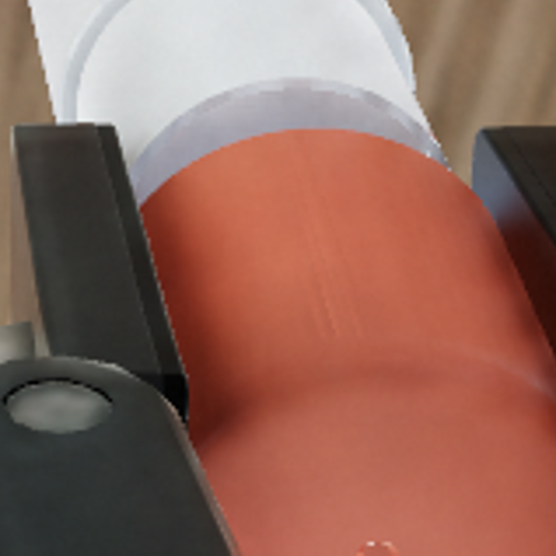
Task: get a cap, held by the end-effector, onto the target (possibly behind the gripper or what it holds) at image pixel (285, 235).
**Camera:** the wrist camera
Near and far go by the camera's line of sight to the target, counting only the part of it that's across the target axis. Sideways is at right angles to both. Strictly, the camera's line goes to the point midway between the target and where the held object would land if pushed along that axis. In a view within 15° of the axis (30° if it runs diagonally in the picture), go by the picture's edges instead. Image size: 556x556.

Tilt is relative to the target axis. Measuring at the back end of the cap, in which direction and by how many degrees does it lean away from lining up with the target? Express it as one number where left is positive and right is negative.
+2°
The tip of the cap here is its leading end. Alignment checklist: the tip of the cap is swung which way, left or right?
right
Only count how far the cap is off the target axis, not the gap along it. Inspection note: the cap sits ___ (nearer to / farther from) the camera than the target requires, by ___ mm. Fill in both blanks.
Farther from, 3 mm
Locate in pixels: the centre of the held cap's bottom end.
[304, 310]
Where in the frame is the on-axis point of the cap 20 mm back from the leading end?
[359, 496]
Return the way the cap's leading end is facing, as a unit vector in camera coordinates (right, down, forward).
[0.04, -0.36, 0.93]
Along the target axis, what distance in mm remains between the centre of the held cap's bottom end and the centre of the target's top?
5 mm
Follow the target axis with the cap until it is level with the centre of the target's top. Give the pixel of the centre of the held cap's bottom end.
[290, 273]
